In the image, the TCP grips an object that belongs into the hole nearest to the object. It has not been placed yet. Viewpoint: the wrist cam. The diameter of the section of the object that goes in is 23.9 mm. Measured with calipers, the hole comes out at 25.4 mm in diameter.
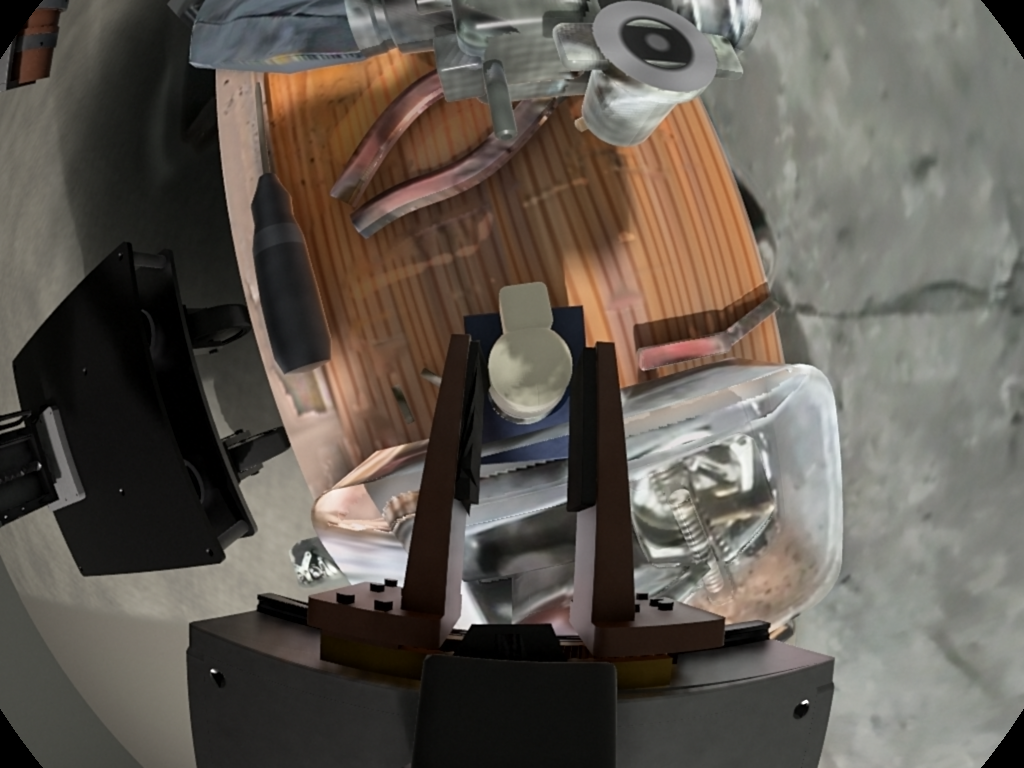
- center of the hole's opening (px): [535, 382]
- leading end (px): [523, 388]
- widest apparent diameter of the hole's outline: 74 px
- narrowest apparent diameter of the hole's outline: 72 px
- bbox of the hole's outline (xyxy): [498, 345, 571, 419]
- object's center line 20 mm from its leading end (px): [526, 377]
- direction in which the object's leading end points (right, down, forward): [-0.02, 0.17, 0.99]
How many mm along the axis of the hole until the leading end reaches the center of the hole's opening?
Can't tell exactly from nearly end-on: roughly 0 to 13 mm. A look from the side would help.
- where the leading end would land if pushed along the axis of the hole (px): [523, 386]
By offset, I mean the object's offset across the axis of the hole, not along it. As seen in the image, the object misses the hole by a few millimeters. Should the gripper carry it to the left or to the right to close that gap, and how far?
To the right, 4.0 mm
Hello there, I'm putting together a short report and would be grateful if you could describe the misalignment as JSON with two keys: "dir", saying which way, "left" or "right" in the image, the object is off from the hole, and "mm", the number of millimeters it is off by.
{"dir": "left", "mm": 4.0}
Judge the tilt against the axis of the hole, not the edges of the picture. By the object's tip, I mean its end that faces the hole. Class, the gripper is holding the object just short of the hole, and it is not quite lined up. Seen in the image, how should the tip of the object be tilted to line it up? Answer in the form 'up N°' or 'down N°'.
up 17°
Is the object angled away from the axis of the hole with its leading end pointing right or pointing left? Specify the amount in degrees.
2° left
